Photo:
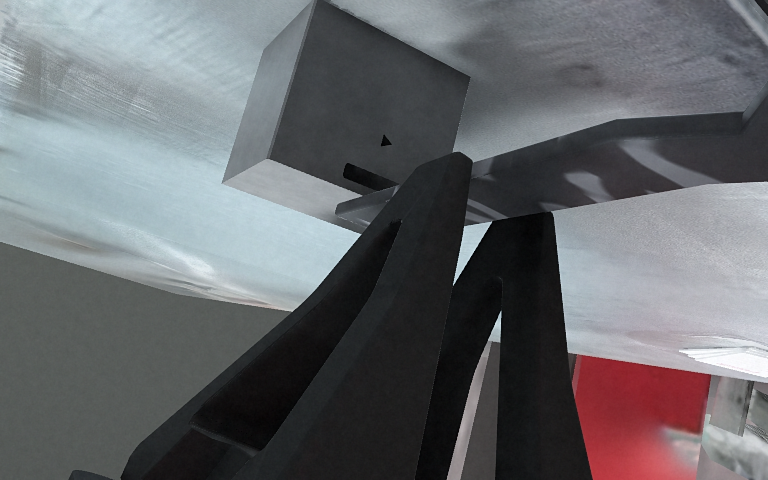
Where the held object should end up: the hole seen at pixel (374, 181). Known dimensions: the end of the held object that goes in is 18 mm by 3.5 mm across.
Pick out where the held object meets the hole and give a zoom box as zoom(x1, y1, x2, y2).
zoom(240, 70, 520, 350)
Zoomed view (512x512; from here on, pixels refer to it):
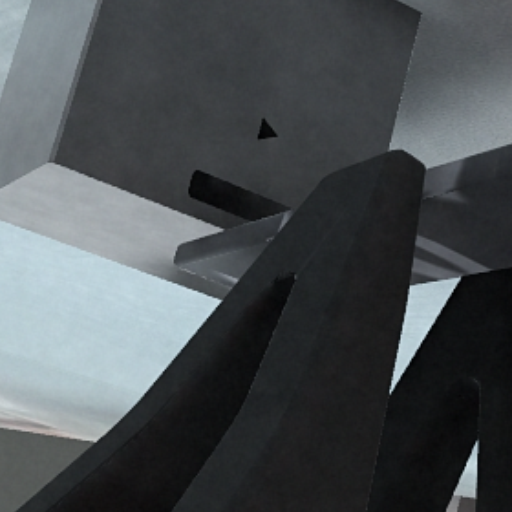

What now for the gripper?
Shift the held object 0.0094 m toward the top of the picture and 0.0081 m away from the viewer. Then push it straight in.

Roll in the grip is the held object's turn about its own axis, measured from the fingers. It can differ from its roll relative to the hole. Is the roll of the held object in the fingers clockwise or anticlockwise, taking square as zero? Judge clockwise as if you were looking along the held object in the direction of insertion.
anticlockwise

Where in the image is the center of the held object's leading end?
(232, 276)

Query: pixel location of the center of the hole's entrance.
(246, 204)

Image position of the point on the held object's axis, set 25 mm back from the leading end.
(322, 255)

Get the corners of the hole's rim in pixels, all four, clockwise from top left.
(194, 168), (303, 213), (296, 239), (186, 195)

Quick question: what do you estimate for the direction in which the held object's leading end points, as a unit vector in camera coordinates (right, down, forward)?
[-0.46, 0.08, 0.88]

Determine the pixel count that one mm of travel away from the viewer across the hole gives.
6.0

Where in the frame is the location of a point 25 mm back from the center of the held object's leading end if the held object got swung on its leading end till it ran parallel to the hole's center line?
(323, 257)

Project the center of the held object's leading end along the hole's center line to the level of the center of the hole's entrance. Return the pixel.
(214, 279)
